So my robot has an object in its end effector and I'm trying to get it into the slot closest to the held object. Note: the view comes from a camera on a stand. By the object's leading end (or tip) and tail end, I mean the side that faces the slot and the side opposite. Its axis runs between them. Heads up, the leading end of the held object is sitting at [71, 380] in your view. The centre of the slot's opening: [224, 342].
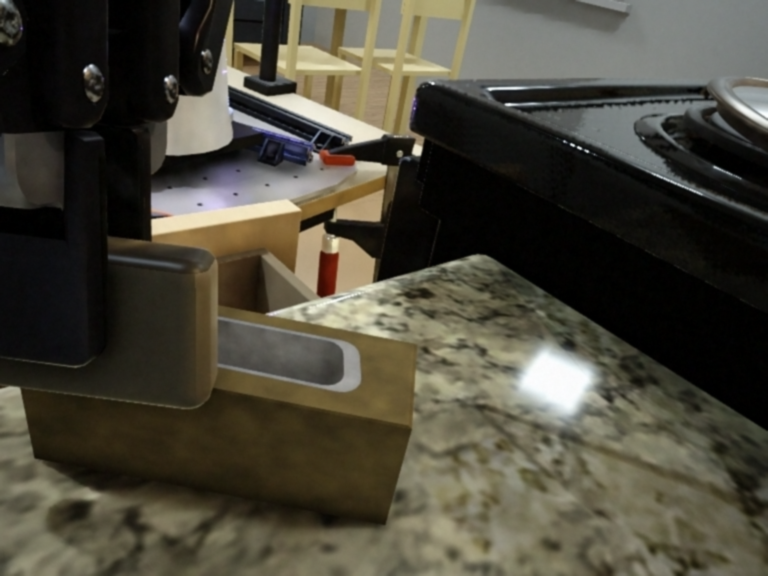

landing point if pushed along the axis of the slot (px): [73, 395]
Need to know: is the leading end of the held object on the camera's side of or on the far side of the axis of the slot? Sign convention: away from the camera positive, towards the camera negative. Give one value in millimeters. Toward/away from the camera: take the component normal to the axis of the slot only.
-13.0
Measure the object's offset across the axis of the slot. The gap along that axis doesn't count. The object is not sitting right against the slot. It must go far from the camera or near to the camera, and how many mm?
Far from the camera, by 13.0 mm.
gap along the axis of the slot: 3.6 mm
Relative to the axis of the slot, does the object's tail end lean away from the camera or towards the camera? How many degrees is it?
away, 15°
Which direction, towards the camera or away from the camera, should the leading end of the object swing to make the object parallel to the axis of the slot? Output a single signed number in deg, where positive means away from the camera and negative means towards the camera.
+15
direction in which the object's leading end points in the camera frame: [-0.10, 0.95, 0.29]
